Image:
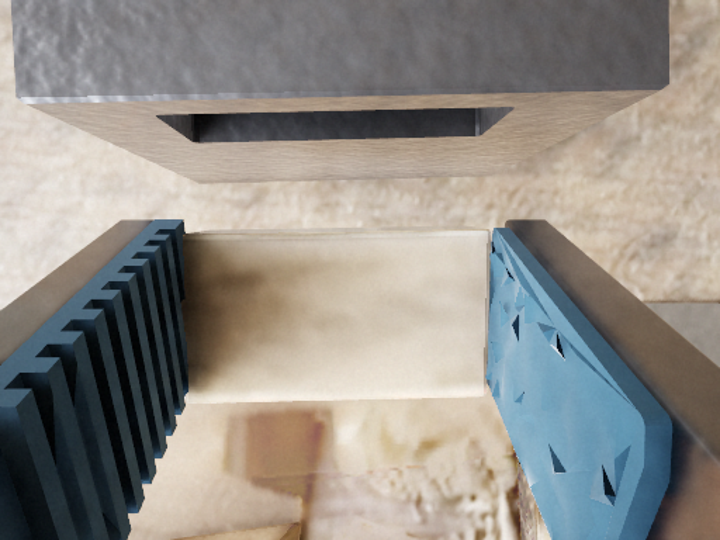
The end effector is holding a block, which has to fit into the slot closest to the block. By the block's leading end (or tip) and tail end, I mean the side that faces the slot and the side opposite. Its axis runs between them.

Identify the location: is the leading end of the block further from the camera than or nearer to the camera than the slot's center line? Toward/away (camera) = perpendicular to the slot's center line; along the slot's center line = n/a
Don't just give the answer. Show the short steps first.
Leading end at [336, 228], slot at [337, 126]
Gap along the axis ≈ 14.6 mm
Pushed straight in, it lands at [333, 131]
Its miss has a component of 4.7 px further from the camera
Scale that way ≈ 1.58 px/mm
Offset = 4.7 / 1.58 = 3.0 mm
Answer: further
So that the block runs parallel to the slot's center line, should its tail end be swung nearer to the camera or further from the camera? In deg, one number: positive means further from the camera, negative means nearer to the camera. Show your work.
If it were straight, the block would be seen about 88° from end-on
It's seen about 92° from end-on
Its tail end leans 92 - 88 = 4° further from the camera, so its leading end points nearer to the camera
Answer: -4
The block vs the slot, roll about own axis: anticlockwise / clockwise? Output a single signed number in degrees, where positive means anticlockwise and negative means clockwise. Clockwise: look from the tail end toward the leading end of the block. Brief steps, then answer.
Across its leading end, its midline runs from [192, 231] to [480, 225]
Matched to the slot, that would run from [190, 231] to [479, 225]
So it's rolled about 2° anticlockwise
Answer: +2
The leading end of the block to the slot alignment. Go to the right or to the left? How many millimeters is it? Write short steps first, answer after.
Leading end at [336, 228], slot at [337, 126]
Gap along the axis ≈ 14.6 mm
Pushed straight in, it lands at [333, 131]
Its miss has a component of 4.8 px to the left
Scale that way ≈ 6.77 px/mm
Offset = 4.8 / 6.77 = 0.7 mm
Answer: 0.7 mm right
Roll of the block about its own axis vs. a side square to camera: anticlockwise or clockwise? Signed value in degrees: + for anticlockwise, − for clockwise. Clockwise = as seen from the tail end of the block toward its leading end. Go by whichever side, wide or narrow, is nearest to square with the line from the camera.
+3
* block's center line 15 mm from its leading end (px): [338, 325]
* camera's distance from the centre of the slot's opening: 7.8 cm
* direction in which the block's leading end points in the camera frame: [-0.02, -0.99, -0.12]
